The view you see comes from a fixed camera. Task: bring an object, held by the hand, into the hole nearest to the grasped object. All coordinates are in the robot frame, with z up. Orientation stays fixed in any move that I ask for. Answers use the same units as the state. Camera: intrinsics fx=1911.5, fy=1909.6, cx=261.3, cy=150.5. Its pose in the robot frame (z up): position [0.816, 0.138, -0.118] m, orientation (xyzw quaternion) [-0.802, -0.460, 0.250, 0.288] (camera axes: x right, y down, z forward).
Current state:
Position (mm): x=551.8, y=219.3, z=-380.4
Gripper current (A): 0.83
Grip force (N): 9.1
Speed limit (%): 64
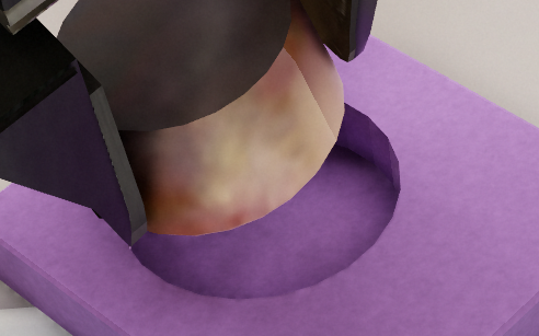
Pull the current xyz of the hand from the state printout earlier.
x=551.8, y=219.3, z=-380.4
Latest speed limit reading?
64%
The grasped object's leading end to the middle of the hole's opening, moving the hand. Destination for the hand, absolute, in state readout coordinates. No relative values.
x=561.8, y=222.7, z=-390.3
